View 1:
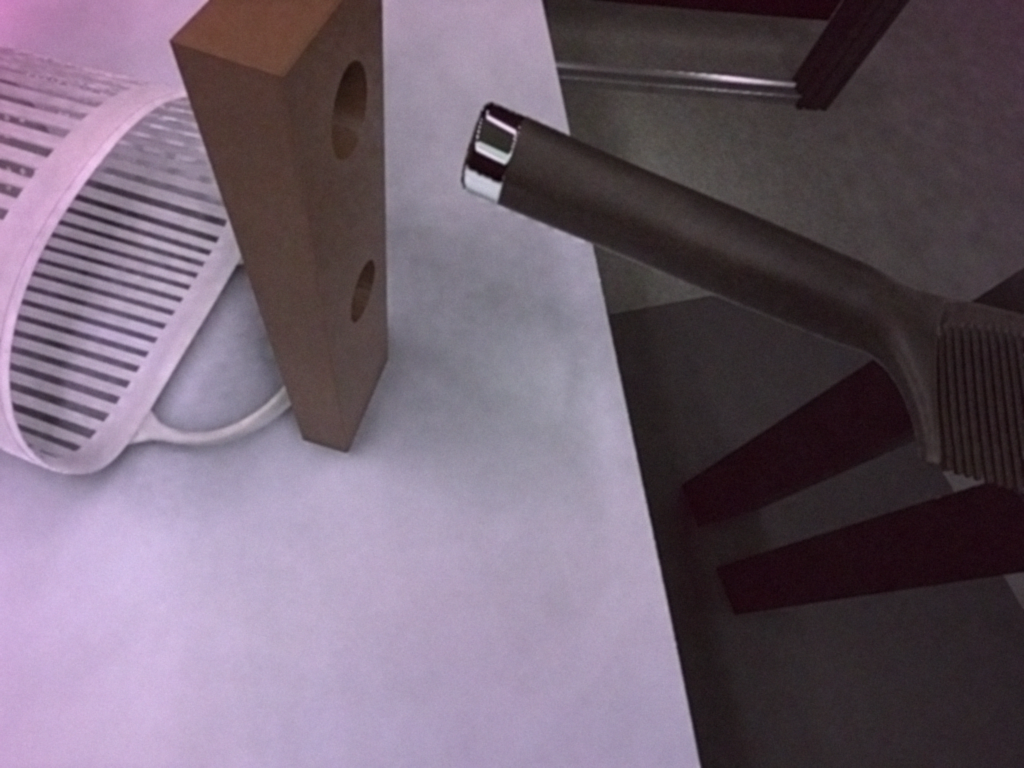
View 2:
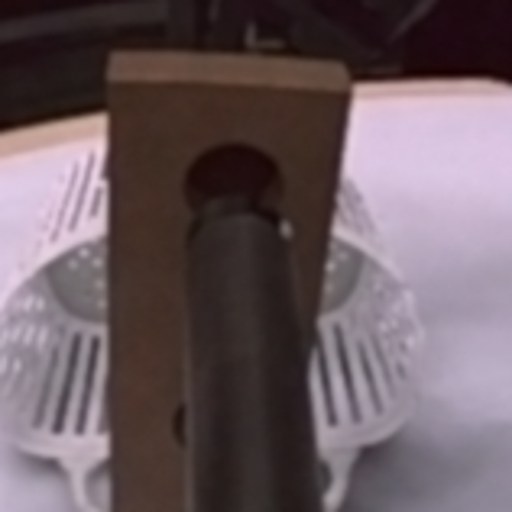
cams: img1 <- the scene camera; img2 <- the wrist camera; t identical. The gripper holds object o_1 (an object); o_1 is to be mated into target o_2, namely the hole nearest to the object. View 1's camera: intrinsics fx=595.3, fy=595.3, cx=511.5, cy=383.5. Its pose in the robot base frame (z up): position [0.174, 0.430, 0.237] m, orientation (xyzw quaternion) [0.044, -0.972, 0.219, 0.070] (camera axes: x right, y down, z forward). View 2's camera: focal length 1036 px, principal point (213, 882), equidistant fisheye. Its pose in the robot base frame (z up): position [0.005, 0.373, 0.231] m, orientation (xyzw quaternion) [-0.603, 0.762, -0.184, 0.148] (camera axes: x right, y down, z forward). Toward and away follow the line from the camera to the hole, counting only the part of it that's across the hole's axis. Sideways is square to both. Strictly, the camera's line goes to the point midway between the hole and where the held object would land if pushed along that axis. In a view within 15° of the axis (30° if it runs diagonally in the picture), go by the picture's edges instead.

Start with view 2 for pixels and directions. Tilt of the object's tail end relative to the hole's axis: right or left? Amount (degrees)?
1° left
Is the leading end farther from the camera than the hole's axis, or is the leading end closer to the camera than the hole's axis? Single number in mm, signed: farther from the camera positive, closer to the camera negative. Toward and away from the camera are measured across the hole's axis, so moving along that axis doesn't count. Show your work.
View 2: leading end at (237, 235), hole at (233, 187)
View 1: leading end at (471, 144), hole at (350, 111)
Let g be the gap along the axis, d the offset away from view 2's camera, and s the offset to the right in view 2
s ≈ -0.4 mm
In view 2 it looks 9.1 mm out along the axis: 0.41 g + 0.91 d = 9.1
In view 1 it looks 25.2 mm out along the axis: 0.95 g + 0.25 d + 0.21 s = 25.2
Solving: g = 27.2 mm, d = -2.3 mm
=> -2.3
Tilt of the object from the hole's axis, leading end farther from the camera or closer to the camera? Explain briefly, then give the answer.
If it were straight, the object would be seen about 27° from end-on
It's seen about 31° from end-on
Its tail end leans 31 - 27 = 4° farther from the camera, so its leading end points closer to the camera
=> Closer
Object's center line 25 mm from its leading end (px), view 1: (580, 187)
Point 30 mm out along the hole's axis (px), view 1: (483, 154)
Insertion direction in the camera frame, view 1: [-0.96, -0.29, -0.03]
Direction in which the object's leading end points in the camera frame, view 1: [-0.94, -0.33, -0.10]
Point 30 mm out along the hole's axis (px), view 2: (241, 252)
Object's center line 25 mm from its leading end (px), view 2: (243, 312)
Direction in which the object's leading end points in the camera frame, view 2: [-0.03, -0.92, 0.39]
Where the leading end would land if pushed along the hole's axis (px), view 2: (230, 177)
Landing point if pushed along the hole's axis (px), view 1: (348, 105)
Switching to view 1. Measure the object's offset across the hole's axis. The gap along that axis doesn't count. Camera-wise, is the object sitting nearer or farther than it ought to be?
nearer
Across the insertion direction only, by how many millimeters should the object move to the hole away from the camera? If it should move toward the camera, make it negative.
+2.0 mm
